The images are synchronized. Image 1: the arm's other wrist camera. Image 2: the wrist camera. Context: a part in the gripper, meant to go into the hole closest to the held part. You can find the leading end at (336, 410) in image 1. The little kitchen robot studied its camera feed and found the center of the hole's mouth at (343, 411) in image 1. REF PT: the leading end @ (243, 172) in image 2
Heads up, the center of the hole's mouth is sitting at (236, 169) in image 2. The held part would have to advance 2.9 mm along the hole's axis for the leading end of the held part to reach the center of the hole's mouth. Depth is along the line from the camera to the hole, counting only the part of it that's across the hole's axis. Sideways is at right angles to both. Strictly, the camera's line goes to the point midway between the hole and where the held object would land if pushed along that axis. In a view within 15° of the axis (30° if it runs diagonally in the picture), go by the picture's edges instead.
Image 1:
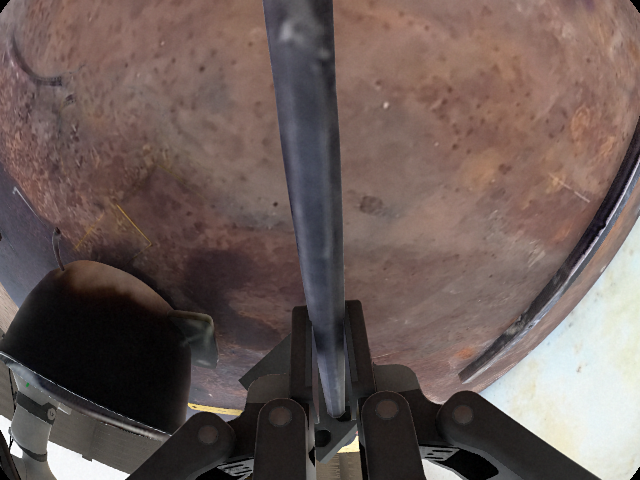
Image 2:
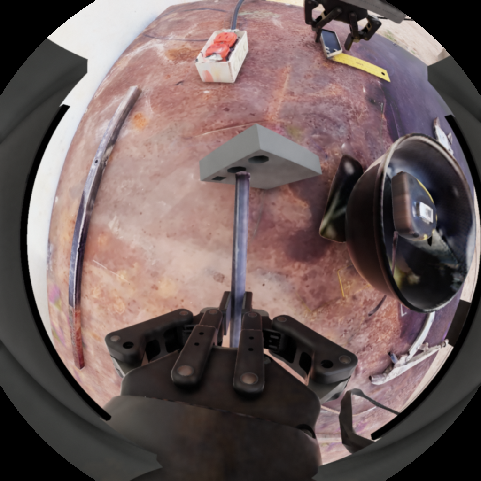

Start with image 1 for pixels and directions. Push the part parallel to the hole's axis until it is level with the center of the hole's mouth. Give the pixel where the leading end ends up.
(336, 411)

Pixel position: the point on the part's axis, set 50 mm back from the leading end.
(333, 387)

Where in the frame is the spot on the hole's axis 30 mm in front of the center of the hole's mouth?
(336, 400)

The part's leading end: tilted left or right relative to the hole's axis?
Left

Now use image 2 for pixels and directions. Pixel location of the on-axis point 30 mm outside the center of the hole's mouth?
(240, 204)

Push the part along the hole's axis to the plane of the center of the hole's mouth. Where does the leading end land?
(242, 169)

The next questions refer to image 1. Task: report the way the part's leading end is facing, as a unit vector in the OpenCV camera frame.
[0.07, 0.78, 0.62]

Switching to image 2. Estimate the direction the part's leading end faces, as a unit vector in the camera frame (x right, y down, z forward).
[0.04, -1.00, -0.02]

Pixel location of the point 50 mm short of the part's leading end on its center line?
(240, 232)

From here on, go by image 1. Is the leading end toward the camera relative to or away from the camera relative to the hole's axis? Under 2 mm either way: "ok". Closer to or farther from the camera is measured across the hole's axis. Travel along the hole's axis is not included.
Away

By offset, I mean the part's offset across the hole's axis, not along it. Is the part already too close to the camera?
No

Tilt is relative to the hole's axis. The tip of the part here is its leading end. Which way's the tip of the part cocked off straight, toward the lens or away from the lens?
Away

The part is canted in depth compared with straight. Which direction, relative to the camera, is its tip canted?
Away from the camera
